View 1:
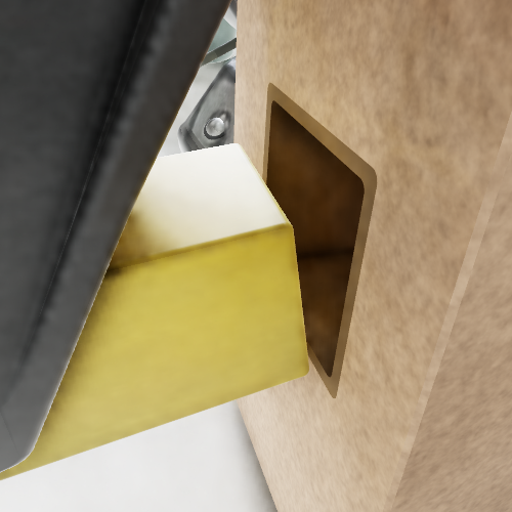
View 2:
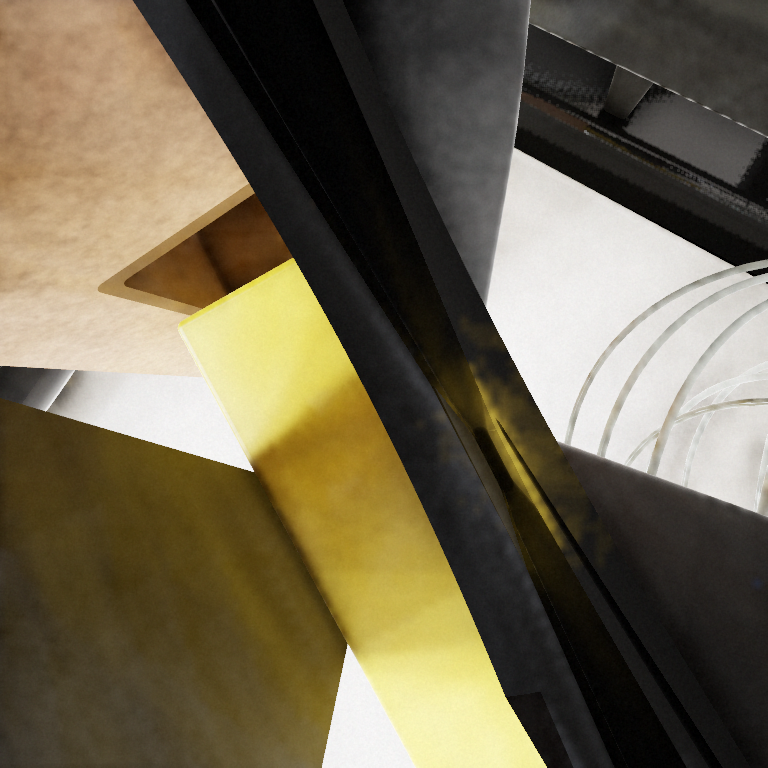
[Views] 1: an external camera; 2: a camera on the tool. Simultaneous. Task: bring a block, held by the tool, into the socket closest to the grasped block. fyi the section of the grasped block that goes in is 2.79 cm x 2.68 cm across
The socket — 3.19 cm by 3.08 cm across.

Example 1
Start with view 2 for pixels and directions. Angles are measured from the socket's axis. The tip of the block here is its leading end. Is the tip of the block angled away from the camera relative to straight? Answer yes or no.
no

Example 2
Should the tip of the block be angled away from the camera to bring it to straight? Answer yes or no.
yes

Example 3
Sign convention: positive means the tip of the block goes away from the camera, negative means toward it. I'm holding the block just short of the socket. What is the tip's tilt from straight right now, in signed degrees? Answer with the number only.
-11

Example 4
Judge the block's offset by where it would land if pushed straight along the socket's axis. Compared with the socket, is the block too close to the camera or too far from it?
Too far

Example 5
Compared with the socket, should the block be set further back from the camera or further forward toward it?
Further forward

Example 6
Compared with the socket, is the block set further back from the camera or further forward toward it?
Further back
